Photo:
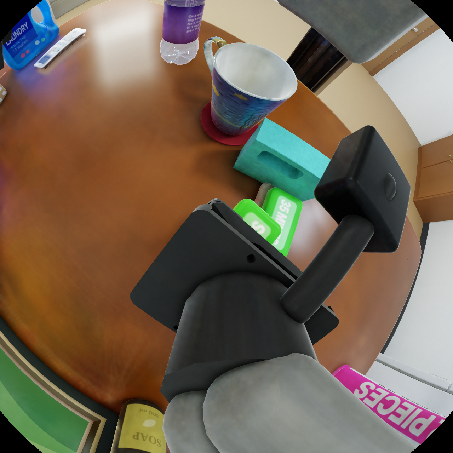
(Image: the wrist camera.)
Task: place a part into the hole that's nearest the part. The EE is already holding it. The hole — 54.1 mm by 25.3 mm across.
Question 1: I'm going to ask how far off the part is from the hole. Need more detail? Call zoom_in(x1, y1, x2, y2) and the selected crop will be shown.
zoom_in(220, 110, 350, 240)
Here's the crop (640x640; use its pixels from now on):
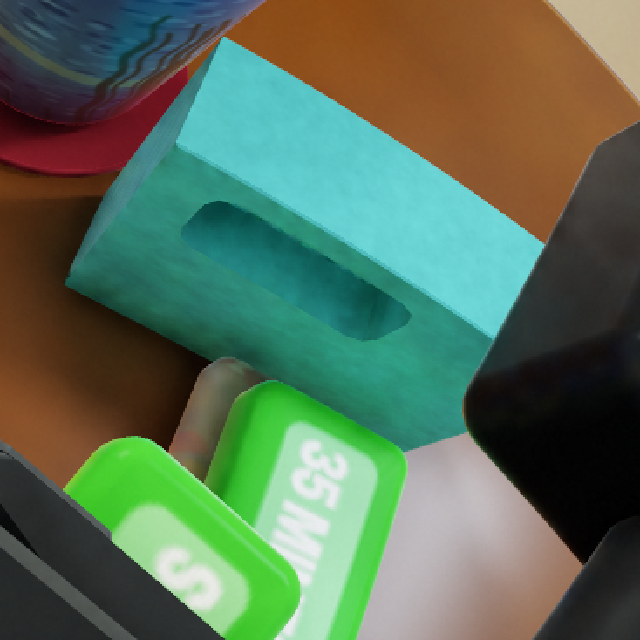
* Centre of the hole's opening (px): (296, 274)
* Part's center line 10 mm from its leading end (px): (186, 543)
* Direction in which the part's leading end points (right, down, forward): [0.64, -0.77, -0.01]
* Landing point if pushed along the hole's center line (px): (309, 252)

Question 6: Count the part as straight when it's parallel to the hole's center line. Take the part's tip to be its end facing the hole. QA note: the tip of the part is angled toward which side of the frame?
Right

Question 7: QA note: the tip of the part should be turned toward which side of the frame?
Left

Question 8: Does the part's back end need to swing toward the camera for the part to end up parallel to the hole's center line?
Yes

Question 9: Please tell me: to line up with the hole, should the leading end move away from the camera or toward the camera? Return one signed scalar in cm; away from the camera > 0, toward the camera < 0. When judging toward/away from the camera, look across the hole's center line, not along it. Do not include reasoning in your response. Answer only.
1.10

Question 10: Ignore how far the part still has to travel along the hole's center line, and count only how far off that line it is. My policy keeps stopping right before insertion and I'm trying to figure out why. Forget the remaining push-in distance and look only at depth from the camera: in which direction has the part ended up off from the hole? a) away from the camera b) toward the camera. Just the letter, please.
b

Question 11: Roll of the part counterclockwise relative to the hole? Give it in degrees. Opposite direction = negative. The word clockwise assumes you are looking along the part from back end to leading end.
2

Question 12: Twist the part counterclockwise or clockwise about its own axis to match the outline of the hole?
Clockwise
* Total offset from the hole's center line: 1.10 cm
